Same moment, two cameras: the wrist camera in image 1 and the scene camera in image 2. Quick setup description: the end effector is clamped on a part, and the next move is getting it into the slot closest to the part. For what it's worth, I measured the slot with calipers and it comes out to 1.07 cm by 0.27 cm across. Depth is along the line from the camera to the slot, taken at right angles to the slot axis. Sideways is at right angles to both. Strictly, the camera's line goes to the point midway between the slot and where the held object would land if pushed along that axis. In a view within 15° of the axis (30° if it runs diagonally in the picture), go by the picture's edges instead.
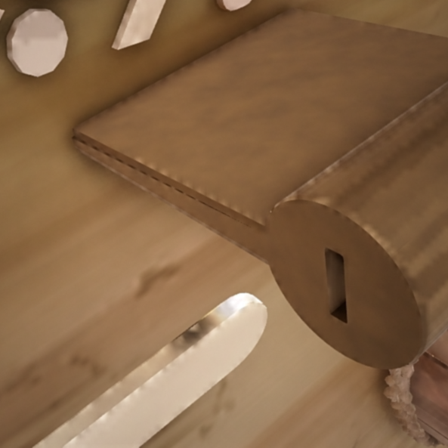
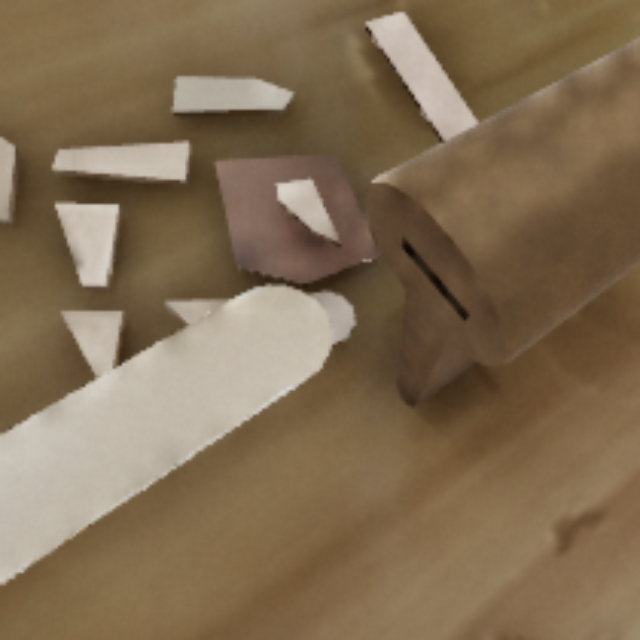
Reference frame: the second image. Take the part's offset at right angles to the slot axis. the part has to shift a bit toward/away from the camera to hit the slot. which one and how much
toward, 2 mm
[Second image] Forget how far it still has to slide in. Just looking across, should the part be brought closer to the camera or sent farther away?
closer
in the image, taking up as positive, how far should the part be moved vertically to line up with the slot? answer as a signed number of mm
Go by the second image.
-4 mm
